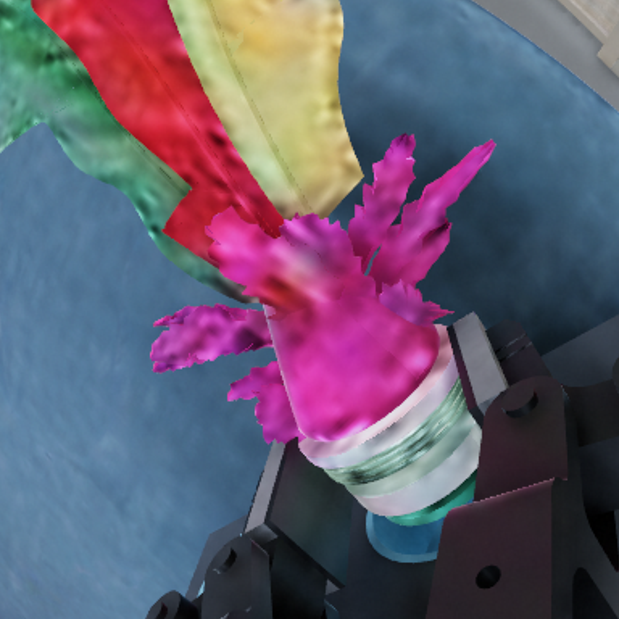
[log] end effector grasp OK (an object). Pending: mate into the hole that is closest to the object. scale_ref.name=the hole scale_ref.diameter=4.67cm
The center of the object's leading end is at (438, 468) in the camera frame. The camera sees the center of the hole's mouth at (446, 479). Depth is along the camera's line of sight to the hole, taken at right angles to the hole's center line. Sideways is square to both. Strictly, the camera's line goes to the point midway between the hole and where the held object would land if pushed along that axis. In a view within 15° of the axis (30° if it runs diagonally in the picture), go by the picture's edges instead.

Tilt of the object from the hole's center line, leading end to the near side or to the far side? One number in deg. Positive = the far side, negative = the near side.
+1
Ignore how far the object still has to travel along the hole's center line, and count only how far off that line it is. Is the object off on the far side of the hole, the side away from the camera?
No
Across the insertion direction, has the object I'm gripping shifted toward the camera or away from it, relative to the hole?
It has shifted toward the camera.
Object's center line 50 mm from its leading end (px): (308, 302)
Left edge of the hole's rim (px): (375, 534)
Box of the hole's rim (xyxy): [372, 415, 529, 554]
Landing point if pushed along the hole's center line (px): (454, 488)
